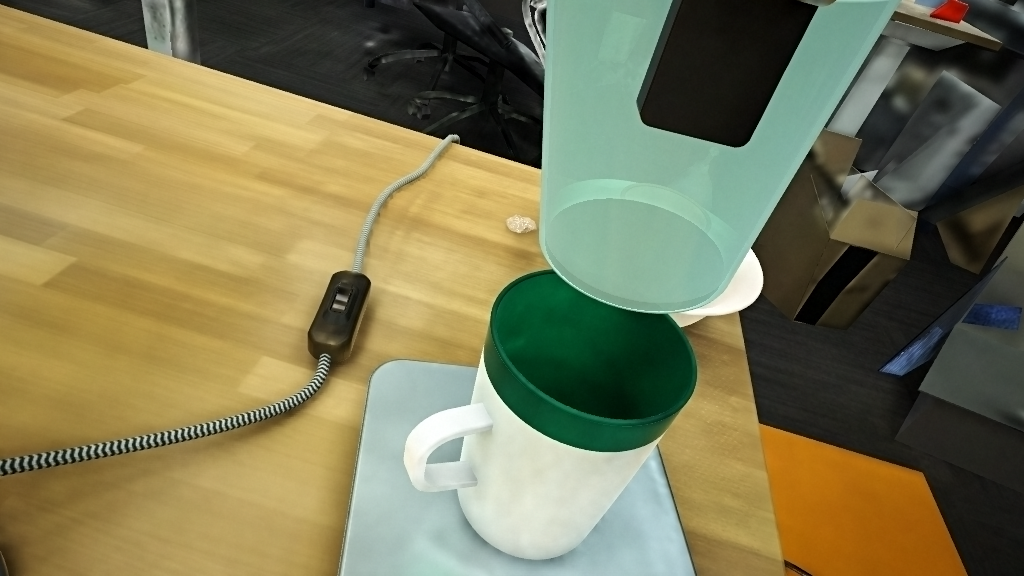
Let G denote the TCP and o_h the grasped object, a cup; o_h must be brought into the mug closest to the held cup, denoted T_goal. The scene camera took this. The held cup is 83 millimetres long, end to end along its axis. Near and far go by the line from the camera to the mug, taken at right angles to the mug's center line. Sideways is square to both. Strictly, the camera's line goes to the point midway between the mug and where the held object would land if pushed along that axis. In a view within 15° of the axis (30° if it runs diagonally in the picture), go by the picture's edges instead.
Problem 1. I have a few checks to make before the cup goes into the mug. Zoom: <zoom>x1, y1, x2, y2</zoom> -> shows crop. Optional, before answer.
<zoom>370, 0, 890, 520</zoom>
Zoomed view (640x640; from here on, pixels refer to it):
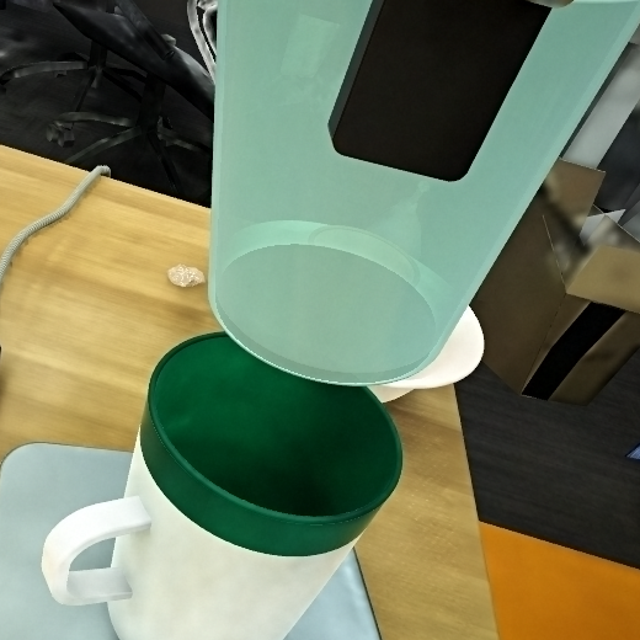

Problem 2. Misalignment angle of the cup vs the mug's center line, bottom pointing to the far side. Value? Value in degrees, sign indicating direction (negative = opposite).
3

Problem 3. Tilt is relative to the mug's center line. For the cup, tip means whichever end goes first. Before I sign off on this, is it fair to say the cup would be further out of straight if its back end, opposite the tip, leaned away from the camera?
No

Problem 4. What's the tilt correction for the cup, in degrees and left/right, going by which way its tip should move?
7° left

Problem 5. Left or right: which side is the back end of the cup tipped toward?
Left

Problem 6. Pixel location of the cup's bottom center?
(323, 310)

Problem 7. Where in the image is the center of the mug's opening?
(277, 413)

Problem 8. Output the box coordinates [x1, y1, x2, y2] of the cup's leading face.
[208, 249, 441, 389]

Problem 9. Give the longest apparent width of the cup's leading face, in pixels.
239 px

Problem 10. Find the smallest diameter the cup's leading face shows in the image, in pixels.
131 px

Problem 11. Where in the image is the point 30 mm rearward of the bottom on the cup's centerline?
(354, 202)

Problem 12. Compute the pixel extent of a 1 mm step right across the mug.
3.6

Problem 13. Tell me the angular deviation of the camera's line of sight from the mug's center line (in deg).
50 deg

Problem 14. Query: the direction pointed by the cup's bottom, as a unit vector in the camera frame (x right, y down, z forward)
[-0.10, 0.77, 0.63]

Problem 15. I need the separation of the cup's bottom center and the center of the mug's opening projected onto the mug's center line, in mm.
37 mm

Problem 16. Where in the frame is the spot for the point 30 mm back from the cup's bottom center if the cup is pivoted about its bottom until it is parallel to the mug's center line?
(370, 204)

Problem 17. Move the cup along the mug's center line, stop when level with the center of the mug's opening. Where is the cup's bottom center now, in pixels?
(277, 415)
